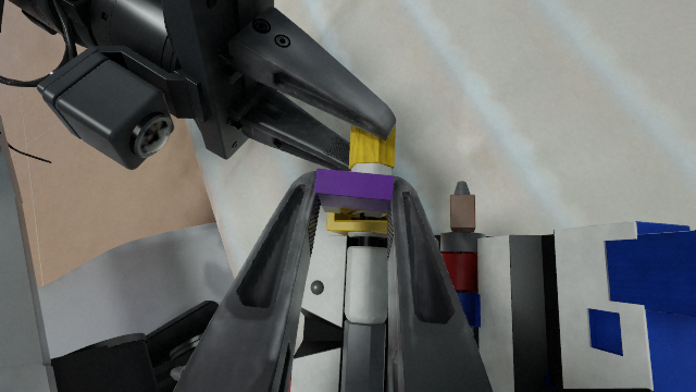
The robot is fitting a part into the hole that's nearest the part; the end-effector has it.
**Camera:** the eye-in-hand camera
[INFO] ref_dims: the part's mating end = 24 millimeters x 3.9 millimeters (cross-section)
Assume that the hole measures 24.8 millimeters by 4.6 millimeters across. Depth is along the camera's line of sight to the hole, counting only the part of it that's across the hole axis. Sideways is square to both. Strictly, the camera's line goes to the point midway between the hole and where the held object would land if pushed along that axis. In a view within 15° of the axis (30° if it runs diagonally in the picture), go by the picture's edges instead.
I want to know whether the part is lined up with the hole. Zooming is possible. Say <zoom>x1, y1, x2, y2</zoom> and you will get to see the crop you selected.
<zoom>240, 160, 410, 330</zoom>
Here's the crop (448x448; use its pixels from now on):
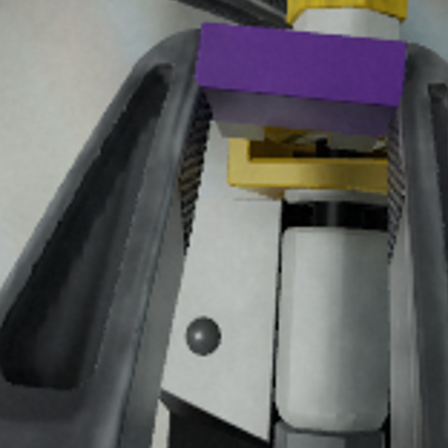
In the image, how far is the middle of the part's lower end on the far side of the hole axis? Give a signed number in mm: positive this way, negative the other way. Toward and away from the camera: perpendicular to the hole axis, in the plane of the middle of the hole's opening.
2
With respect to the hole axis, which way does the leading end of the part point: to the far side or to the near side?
Far side
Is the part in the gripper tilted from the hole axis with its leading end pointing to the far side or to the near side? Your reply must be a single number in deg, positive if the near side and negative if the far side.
-14
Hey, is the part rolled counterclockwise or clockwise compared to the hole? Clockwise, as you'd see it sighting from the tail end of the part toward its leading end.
Clockwise
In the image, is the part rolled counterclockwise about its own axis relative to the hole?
No
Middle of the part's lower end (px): (297, 136)
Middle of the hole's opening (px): (319, 143)
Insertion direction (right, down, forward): [0.30, 0.20, 0.93]
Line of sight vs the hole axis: 18 deg
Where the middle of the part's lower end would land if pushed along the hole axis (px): (307, 142)
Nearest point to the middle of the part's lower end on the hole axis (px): (309, 137)
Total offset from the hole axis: 2 mm
